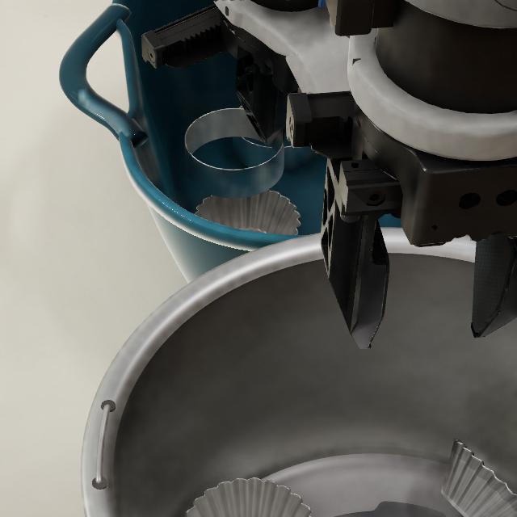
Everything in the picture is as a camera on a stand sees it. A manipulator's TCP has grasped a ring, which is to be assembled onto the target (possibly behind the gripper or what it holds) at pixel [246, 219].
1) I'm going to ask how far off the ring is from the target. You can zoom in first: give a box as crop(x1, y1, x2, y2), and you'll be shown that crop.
crop(160, 110, 380, 330)
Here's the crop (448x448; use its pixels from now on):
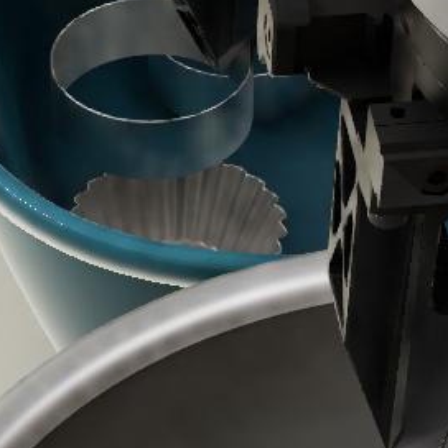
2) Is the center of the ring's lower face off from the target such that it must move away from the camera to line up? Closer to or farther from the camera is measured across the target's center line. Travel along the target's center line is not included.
no
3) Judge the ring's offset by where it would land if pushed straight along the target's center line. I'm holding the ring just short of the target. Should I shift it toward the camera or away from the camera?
I should shift it toward the camera.
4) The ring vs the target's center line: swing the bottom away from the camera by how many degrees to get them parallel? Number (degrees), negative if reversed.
-1
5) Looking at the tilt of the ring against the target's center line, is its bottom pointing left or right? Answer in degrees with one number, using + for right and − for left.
1
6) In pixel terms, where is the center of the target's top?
(176, 222)
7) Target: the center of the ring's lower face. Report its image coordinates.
(152, 115)
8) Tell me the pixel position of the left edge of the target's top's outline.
(64, 222)
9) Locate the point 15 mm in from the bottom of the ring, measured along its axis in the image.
(151, 65)
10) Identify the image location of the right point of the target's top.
(289, 222)
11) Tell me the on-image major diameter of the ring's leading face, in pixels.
199 px
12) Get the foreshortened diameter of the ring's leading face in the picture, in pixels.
126 px
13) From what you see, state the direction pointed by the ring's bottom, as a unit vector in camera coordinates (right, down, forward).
[0.01, 0.73, 0.69]
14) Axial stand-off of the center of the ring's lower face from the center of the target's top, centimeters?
2.97 cm
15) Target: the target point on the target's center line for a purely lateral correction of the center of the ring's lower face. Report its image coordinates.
(177, 127)
